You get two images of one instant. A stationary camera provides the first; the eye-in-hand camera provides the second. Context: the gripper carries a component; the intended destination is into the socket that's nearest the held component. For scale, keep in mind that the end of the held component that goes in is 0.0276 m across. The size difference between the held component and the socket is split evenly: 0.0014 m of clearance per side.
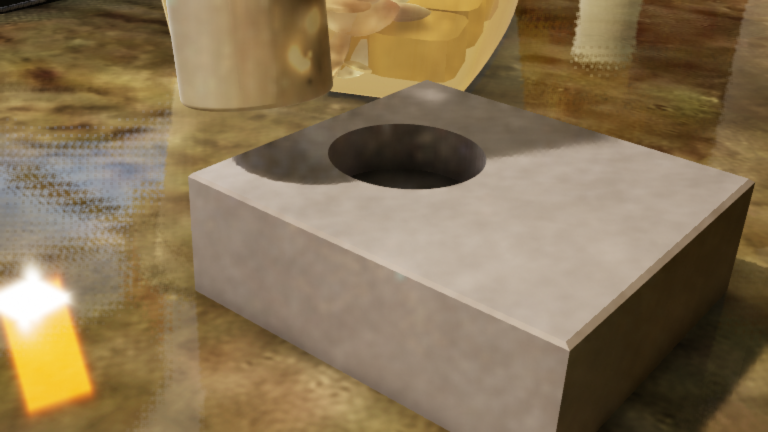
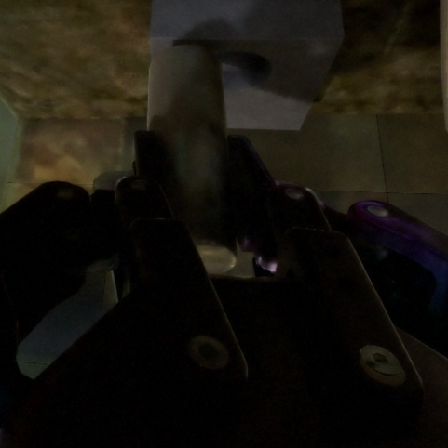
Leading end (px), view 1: (257, 95)
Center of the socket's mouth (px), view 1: (407, 154)
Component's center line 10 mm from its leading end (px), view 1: (251, 40)
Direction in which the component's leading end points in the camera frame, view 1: [0.07, 0.94, 0.33]
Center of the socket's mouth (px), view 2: (234, 71)
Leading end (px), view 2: (185, 69)
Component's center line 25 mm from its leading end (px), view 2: (186, 121)
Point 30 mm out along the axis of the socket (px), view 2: (234, 136)
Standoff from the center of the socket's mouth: 11.9 mm
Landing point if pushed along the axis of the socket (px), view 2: (186, 44)
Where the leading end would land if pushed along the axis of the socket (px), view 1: (259, 155)
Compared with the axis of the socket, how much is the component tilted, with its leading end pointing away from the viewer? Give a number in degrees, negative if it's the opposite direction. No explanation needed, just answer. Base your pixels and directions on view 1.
-9
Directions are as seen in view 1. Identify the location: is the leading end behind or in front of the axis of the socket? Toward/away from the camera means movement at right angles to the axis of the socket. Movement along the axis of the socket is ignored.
In front
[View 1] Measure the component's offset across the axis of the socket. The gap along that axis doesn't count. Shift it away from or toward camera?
Away
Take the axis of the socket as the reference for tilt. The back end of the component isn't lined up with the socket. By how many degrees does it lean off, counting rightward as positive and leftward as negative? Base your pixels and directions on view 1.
-6°
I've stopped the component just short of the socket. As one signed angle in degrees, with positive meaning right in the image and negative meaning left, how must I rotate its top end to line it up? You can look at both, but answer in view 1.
6°
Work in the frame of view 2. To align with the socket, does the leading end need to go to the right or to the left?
Right
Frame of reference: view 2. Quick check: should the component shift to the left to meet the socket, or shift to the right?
It should shift to the right.
